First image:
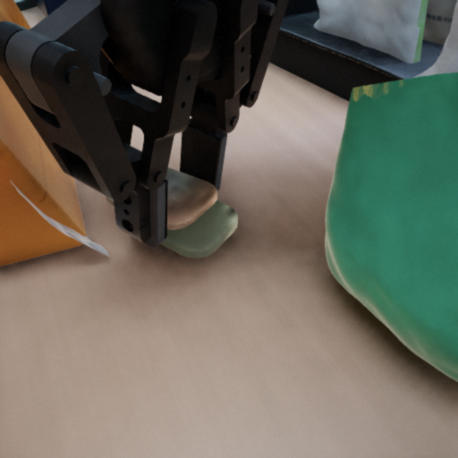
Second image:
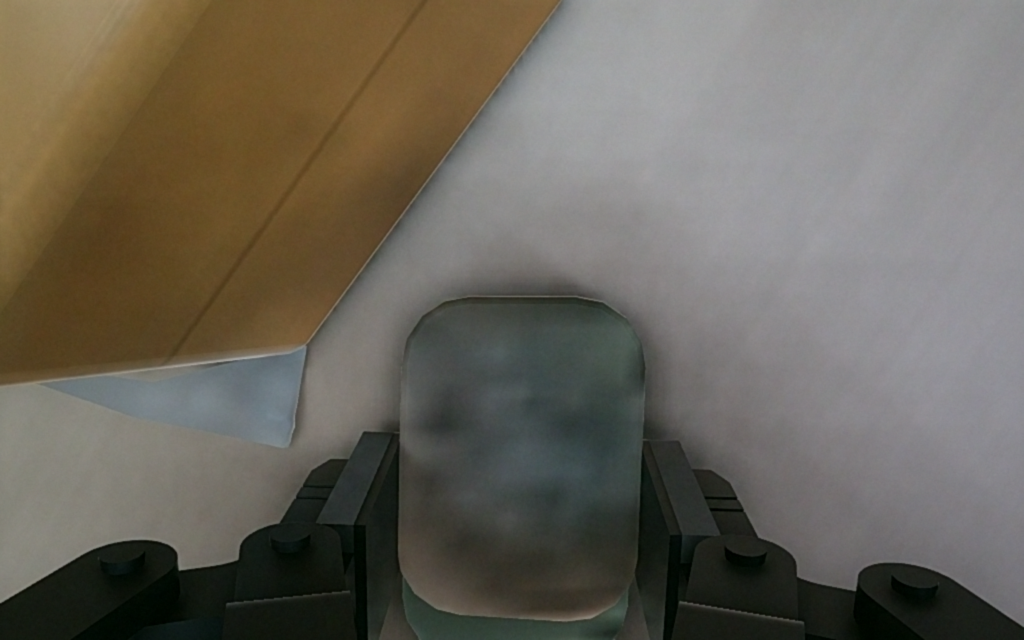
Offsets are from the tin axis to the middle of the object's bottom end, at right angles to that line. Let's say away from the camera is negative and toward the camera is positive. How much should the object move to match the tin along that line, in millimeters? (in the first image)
+8.2 mm
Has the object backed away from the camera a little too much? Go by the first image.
Yes
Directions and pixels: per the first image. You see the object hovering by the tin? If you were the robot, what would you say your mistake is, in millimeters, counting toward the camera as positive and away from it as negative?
-8.2 mm
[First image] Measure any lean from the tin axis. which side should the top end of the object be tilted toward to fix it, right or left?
right
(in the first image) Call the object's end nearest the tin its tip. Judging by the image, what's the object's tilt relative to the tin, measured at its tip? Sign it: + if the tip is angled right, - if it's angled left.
3.1°
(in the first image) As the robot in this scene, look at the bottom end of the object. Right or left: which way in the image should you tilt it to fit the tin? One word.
left
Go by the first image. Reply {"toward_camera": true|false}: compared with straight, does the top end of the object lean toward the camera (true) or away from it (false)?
{"toward_camera": false}
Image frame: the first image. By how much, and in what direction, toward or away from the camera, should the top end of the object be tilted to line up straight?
1.6° toward the camera
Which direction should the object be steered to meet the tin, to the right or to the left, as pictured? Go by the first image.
It should be steered to the right.
